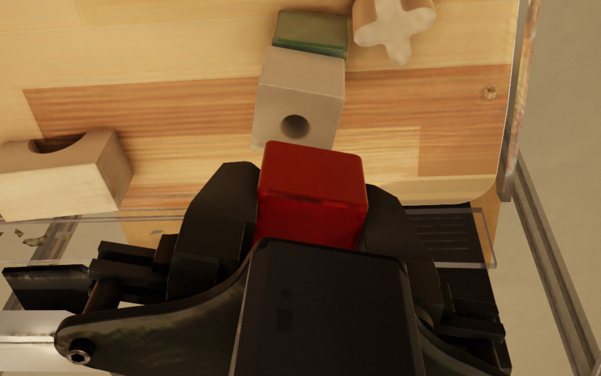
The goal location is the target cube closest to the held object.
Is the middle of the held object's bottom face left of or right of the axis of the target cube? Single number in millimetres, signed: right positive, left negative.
5.2
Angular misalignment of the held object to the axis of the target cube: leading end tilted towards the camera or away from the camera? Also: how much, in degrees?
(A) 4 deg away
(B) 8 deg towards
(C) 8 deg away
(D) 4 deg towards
C
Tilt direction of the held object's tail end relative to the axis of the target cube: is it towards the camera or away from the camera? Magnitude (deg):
8 deg towards
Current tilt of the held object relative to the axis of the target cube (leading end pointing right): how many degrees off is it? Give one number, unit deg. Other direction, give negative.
-1
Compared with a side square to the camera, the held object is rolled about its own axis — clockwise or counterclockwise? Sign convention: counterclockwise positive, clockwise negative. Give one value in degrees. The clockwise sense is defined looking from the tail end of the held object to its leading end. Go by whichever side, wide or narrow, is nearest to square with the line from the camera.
-10
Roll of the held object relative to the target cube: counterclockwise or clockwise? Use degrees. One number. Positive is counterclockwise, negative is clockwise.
-1
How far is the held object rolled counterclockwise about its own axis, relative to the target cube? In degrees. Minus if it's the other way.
-1
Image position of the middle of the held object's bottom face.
(305, 187)
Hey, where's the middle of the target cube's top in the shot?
(295, 126)
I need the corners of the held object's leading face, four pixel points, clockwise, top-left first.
(266, 137), (361, 154), (339, 233), (252, 218)
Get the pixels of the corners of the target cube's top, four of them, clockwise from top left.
(257, 83), (345, 98), (329, 165), (248, 151)
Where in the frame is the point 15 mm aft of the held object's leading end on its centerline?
(304, 214)
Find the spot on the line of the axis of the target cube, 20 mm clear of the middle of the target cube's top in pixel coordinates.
(291, 160)
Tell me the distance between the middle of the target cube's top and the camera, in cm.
20.7 cm
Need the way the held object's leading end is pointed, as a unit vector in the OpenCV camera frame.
[0.02, -0.53, 0.85]
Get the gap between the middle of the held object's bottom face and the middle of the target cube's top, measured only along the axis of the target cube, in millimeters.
33.6
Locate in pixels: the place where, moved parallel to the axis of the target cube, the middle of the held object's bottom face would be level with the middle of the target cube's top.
(309, 127)
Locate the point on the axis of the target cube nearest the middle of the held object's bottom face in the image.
(288, 186)
